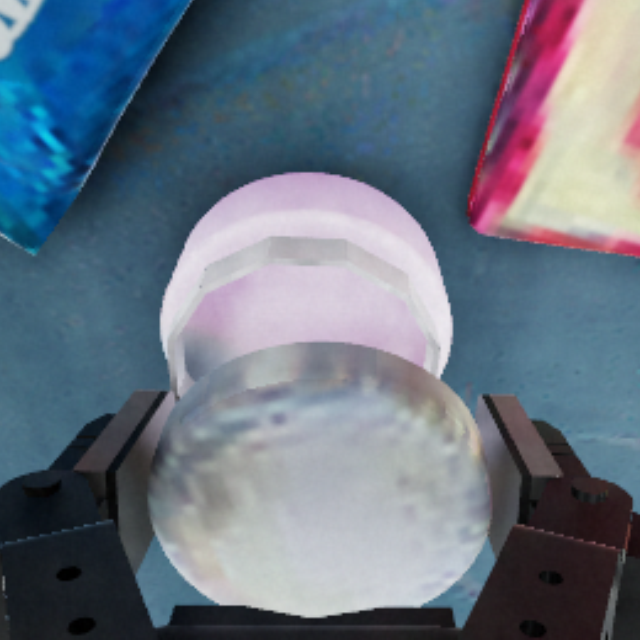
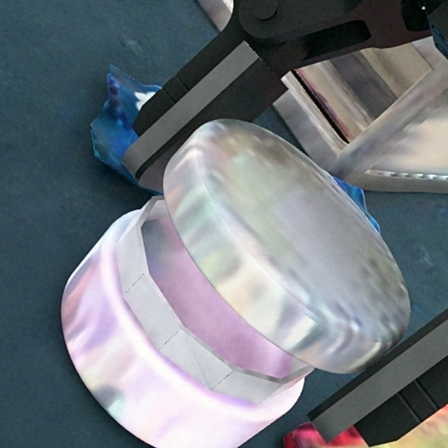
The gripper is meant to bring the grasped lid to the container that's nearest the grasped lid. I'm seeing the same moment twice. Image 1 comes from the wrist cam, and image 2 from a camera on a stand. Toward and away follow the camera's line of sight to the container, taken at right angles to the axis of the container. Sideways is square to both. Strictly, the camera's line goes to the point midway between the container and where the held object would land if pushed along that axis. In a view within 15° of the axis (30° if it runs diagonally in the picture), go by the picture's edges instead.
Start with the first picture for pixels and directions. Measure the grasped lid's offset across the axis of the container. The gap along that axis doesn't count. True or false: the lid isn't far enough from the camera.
False
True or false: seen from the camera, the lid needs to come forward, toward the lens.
True
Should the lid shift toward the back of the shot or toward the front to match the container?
Toward the front
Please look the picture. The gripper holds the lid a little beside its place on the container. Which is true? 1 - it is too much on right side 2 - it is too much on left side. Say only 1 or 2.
1
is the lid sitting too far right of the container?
yes
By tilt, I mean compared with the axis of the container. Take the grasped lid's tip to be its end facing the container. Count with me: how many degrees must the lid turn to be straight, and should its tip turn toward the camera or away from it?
3 degrees, toward the camera.
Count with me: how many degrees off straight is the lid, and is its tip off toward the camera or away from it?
3 degrees, away from the camera.
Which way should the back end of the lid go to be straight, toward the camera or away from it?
Away from the camera, by 3°.
